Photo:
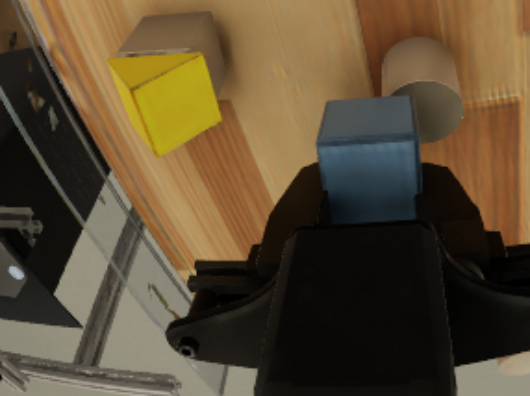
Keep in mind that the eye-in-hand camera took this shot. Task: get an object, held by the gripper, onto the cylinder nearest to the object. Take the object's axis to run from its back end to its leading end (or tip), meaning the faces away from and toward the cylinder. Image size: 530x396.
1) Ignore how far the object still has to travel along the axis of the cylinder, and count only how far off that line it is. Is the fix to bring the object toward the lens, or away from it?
Toward the lens, 12.6 mm.

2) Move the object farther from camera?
No

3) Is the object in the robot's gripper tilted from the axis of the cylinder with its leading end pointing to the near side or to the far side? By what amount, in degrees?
13.0 degrees to the far side

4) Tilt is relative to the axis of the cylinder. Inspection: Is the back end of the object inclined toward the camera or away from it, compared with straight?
The back end is inclined 13.0° toward the camera.

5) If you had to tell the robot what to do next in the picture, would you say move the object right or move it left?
I'd say move it right.

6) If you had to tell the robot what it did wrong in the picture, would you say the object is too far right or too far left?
I'd say it's too far left.

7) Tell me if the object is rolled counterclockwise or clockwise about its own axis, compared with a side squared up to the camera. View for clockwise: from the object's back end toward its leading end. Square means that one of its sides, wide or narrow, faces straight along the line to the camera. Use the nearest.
Counterclockwise
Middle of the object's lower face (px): (377, 177)
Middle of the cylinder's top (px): (423, 114)
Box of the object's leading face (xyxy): [325, 92, 423, 248]
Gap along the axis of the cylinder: 17.5 mm
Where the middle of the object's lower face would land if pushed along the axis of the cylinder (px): (377, 143)
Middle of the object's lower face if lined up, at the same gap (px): (427, 147)
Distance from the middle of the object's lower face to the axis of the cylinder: 20.9 mm
